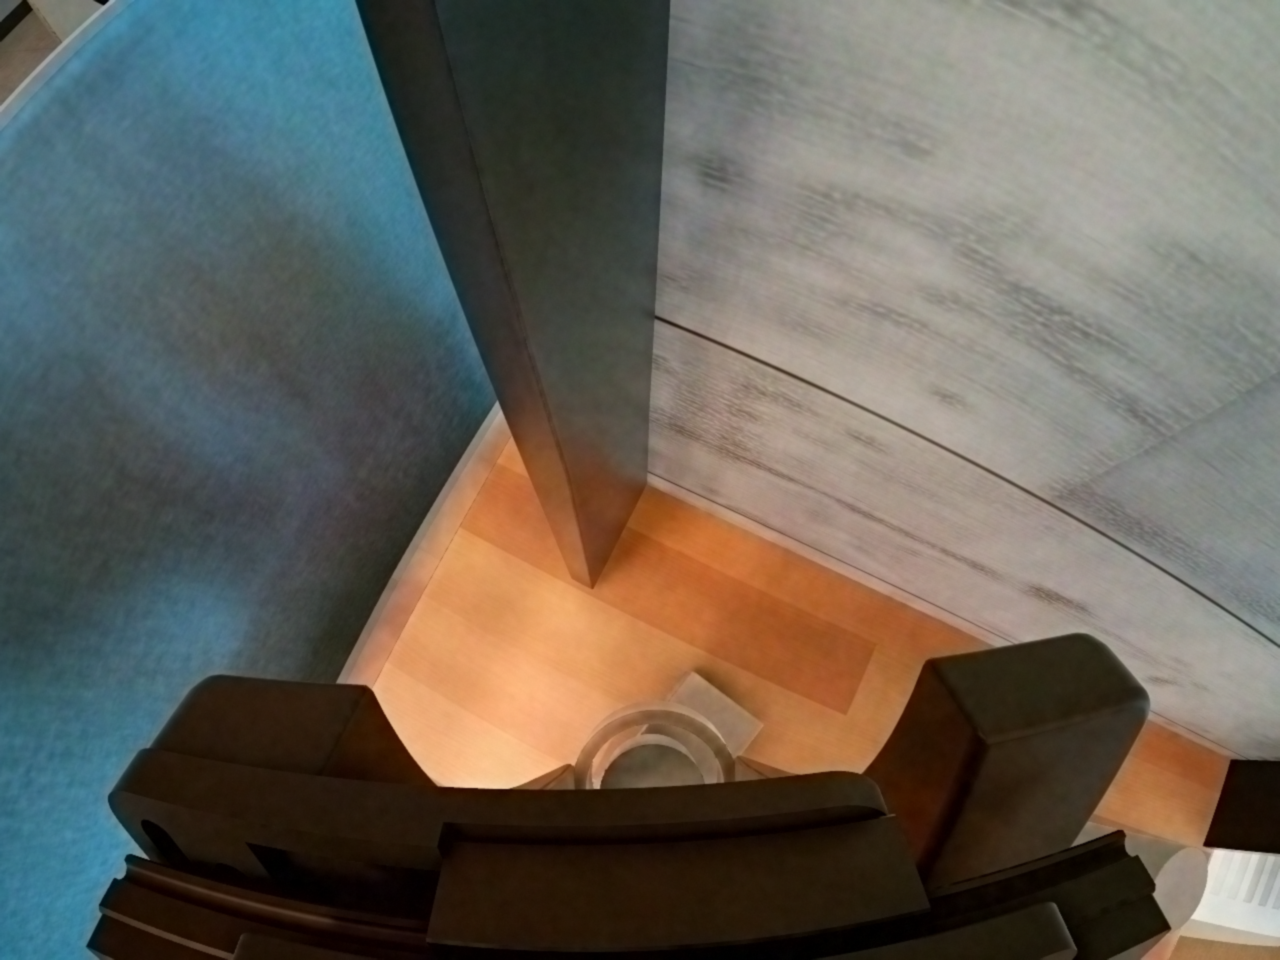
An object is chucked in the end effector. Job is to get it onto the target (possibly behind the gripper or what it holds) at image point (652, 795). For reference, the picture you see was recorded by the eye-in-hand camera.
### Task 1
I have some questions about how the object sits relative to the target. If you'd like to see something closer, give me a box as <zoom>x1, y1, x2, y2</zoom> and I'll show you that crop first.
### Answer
<zoom>490, 640, 790, 940</zoom>
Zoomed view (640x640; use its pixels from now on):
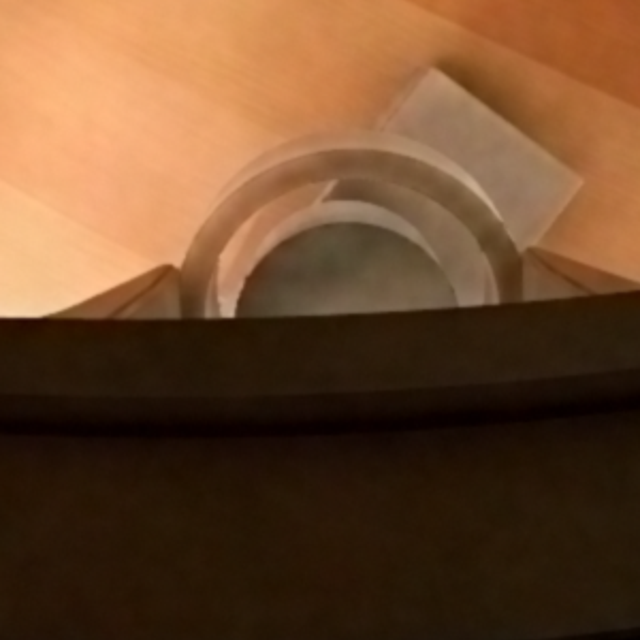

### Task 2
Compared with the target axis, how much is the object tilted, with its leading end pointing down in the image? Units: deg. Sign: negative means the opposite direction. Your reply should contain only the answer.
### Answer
-6

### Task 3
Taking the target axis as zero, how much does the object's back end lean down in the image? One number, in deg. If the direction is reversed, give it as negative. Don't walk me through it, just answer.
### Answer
6

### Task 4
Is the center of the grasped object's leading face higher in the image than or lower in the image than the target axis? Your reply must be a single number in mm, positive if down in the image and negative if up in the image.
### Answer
-6.8

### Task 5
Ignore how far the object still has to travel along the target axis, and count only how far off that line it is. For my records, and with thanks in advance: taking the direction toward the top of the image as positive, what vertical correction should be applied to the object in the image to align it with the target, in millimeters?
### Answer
-6.8 mm

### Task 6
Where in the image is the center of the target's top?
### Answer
(347, 331)

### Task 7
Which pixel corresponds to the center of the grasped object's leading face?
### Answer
(351, 285)

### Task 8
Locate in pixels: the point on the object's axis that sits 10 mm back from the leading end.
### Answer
(352, 306)

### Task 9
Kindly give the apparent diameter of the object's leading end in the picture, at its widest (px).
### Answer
327 px

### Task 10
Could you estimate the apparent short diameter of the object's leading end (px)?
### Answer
303 px

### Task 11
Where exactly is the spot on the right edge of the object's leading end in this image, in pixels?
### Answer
(514, 281)

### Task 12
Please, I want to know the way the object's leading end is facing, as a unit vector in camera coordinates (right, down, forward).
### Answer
[0.01, 0.20, 0.98]

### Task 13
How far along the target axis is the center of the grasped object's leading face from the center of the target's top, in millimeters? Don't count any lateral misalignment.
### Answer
Hard to tell when looking along the axis: probably 0 to 15 mm. A look from the side would help.

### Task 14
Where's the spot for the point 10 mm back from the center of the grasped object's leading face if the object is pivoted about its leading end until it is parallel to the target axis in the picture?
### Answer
(352, 298)

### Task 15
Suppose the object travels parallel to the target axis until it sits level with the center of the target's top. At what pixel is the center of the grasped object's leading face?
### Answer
(350, 280)

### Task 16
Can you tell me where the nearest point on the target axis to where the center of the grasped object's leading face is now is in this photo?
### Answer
(347, 337)
